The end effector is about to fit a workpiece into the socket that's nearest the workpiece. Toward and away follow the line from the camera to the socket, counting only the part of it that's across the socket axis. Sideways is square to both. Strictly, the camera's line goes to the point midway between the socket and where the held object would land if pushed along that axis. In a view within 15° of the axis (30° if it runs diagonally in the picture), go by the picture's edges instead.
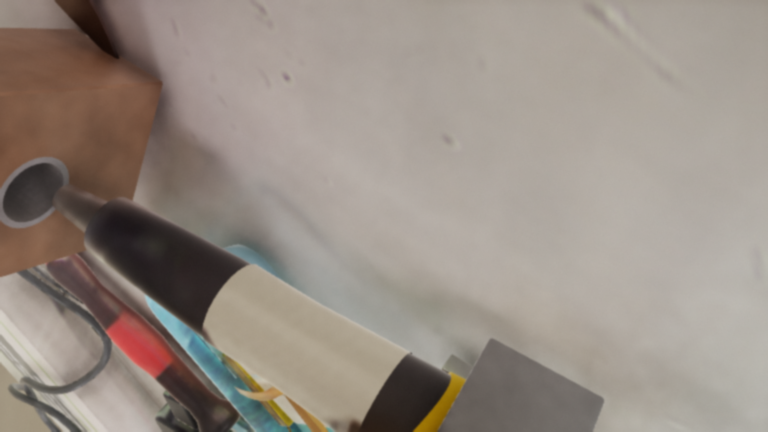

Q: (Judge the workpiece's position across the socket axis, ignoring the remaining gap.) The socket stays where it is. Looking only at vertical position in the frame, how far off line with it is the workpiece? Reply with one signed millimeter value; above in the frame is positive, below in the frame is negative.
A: +2.9 mm

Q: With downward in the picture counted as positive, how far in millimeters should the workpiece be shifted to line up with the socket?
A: +2.9 mm

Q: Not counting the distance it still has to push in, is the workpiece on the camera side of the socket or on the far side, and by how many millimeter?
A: On the far side, 2.0 mm.

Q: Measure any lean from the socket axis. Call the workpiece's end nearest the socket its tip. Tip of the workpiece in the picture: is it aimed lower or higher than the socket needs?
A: lower

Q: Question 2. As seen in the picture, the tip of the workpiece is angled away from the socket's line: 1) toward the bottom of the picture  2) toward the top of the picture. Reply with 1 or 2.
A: 1
